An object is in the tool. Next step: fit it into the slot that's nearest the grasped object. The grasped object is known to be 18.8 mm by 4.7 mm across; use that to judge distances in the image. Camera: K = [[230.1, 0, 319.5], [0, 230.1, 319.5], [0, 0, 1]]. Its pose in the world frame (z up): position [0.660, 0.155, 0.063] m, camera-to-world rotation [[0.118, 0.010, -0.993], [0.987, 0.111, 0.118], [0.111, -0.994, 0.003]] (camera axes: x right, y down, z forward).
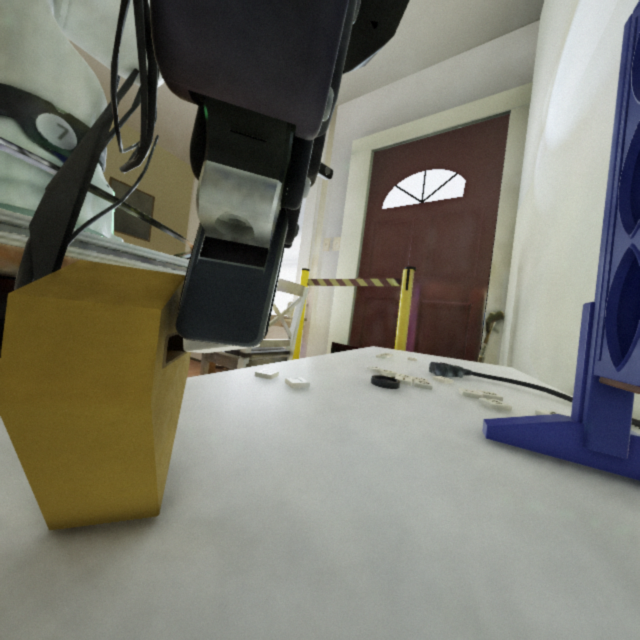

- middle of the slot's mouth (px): (178, 345)
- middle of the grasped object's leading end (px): (193, 344)
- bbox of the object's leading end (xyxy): [180, 333, 203, 353]
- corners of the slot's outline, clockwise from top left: (168, 337), (188, 331), (186, 351), (165, 364)
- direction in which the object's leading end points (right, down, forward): [-0.98, 0.10, -0.20]
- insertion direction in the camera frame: [-0.95, -0.11, -0.30]
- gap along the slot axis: 0.40 cm
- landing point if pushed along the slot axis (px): (178, 343)
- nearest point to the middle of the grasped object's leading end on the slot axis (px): (193, 346)
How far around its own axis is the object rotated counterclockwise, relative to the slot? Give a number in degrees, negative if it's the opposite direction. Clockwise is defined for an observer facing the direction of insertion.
-11
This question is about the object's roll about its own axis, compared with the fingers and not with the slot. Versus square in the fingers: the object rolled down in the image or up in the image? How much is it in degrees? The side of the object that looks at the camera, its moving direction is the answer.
10° up
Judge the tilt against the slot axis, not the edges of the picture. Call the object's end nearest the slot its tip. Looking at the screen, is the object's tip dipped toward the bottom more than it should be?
Yes
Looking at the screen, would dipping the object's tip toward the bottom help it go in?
No
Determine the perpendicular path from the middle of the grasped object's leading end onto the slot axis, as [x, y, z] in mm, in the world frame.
[-0.2, 0.0, -0.4]
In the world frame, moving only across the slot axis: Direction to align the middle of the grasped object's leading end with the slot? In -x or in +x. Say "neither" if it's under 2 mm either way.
neither
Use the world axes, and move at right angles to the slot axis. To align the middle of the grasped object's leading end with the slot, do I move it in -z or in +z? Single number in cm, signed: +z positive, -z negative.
-0.04
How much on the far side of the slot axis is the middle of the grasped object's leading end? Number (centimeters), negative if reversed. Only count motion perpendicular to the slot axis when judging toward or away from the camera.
-0.02
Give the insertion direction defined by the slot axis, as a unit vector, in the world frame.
[0.19, -0.98, 0.00]
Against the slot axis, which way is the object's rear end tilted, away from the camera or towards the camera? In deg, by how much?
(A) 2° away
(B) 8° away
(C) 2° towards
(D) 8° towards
D
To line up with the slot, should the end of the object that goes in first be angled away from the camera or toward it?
toward
